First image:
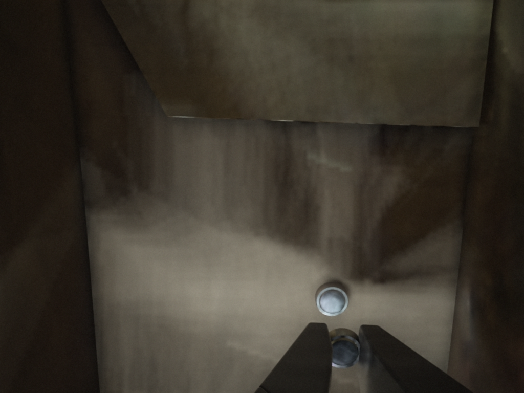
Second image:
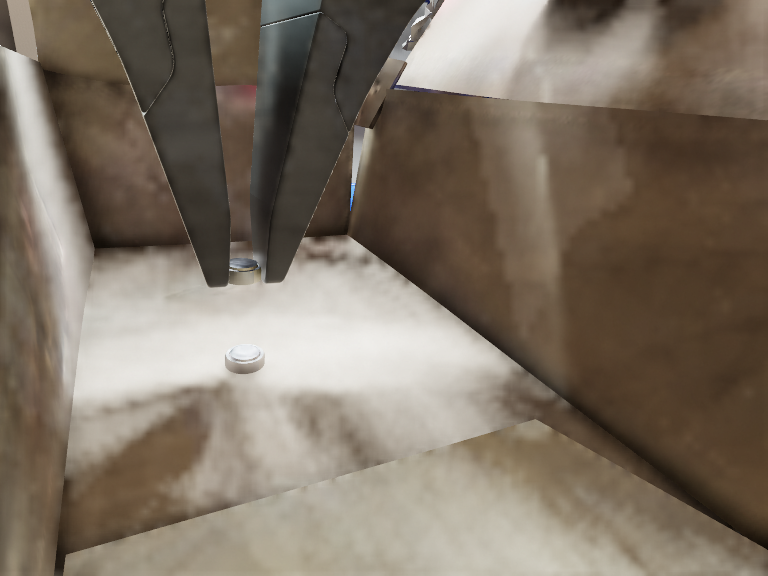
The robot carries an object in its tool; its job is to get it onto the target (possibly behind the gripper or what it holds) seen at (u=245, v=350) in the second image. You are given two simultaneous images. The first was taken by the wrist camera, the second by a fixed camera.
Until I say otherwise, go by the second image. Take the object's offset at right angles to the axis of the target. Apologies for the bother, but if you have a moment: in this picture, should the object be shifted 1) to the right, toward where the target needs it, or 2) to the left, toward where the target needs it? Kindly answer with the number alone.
1
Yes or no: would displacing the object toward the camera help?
Yes
